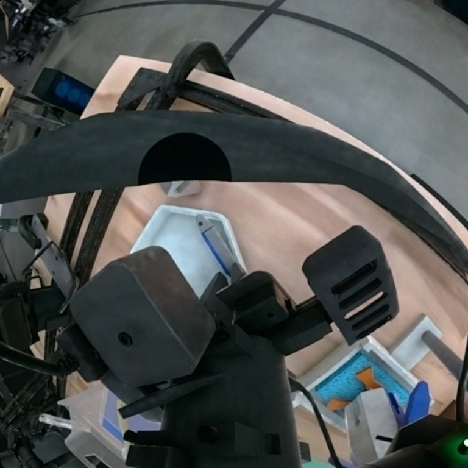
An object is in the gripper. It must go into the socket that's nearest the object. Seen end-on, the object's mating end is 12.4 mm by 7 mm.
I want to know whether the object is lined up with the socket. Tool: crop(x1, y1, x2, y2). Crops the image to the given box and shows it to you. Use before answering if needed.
crop(110, 150, 230, 270)
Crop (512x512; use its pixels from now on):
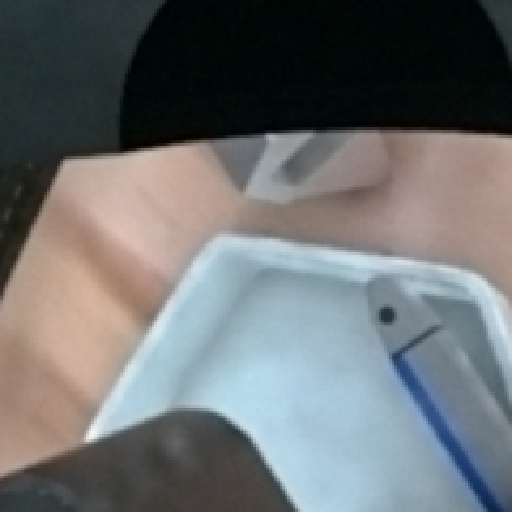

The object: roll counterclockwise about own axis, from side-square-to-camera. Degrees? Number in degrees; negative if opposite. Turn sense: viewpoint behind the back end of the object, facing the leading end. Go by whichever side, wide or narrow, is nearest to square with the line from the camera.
18

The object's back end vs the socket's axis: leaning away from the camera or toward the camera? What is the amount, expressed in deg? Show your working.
If it were straight, the object would be seen about 72° from end-on
It's seen about 79° from end-on
Its back end leans 79 - 72 = 7° away from the camera, so its leading end points toward the camera
Answer: away, 7°

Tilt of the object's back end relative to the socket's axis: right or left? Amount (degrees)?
left, 3°

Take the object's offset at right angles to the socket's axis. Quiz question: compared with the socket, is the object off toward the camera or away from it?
Away from it

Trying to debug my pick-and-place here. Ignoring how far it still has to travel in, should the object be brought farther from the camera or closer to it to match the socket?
Closer

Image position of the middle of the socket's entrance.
(313, 154)

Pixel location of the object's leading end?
(376, 278)

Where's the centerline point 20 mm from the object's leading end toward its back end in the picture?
(429, 362)

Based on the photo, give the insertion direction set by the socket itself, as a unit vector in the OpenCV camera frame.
[-0.58, -0.80, 0.15]

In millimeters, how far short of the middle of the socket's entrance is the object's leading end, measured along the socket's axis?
28.1 mm

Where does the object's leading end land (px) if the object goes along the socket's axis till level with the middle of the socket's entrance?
(303, 173)

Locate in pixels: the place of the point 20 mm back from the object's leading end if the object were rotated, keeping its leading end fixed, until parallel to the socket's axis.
(432, 358)
